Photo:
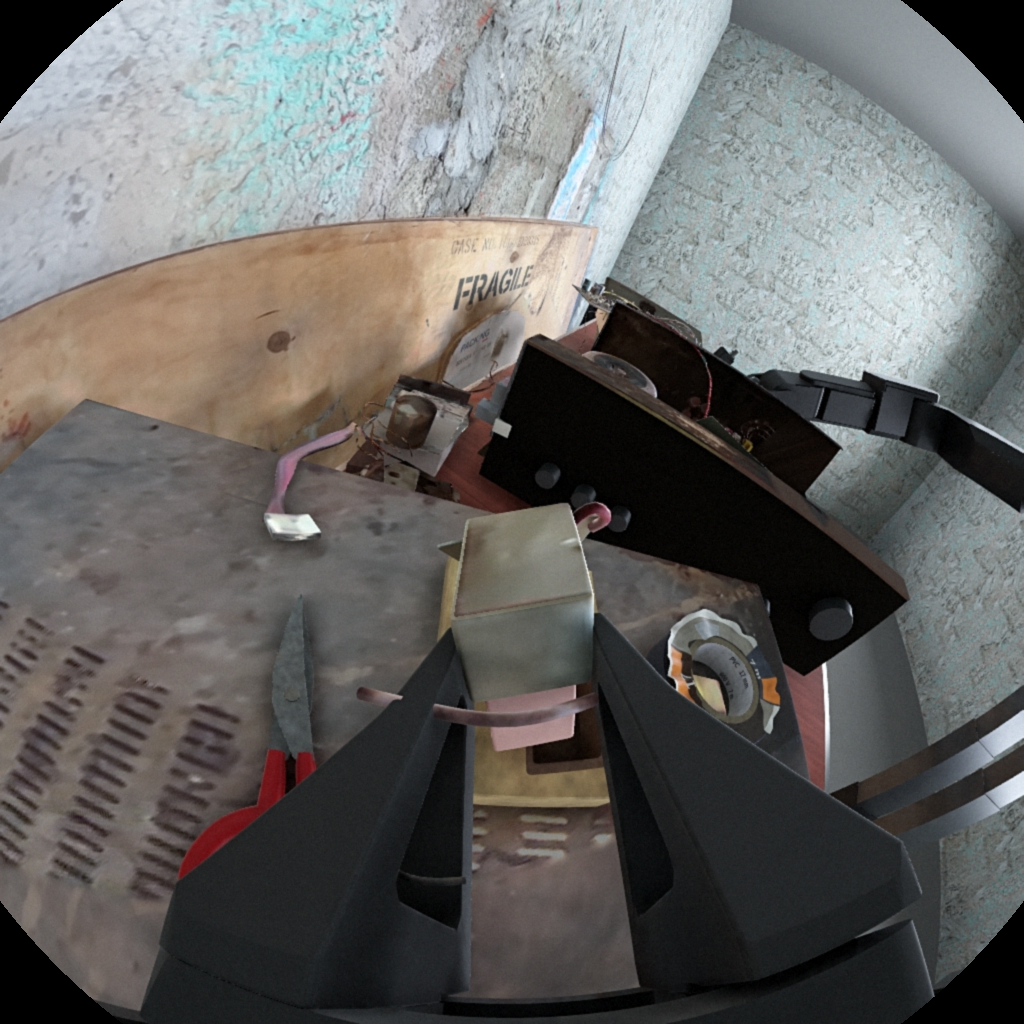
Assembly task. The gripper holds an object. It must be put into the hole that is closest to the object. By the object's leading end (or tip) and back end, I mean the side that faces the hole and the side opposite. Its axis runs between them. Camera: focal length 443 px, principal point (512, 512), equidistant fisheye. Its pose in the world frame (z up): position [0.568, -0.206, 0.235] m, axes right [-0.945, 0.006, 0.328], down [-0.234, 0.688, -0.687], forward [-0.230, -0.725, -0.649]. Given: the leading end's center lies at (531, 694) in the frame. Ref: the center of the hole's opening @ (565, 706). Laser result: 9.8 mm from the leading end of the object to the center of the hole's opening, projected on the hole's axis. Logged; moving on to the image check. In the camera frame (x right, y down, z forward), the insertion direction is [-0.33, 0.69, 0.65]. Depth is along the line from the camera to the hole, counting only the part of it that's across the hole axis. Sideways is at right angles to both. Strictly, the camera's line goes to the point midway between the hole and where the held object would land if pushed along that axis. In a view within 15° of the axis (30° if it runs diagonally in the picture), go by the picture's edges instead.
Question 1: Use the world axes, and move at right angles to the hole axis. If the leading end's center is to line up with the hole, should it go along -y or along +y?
-y
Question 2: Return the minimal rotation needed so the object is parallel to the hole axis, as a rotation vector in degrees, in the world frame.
[-16, -25, 0]
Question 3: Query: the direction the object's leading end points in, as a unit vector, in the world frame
[-0.42, 0.27, -0.87]
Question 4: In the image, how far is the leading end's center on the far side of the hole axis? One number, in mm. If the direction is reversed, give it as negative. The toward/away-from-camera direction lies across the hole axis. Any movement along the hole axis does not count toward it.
-11.9
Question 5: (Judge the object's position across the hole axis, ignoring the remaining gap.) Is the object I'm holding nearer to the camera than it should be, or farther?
It's nearer than it should be.
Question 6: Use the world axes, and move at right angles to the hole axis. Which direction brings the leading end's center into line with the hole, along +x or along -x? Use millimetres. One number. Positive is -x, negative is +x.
15.2
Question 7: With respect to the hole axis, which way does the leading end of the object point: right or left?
Right
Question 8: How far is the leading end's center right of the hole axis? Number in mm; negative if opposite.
-9.5
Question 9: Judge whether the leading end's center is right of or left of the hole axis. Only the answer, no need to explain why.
Left
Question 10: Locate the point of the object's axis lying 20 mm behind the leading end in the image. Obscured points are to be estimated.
(525, 646)
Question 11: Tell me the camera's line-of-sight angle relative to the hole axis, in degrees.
33
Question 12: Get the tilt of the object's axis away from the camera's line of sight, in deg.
38
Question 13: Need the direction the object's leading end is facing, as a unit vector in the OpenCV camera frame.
[0.12, 0.88, 0.47]
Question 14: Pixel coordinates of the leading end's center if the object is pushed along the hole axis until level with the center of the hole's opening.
(520, 706)
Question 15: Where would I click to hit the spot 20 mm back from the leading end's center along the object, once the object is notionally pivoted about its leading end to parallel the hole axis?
(560, 664)
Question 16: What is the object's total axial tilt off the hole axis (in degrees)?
30
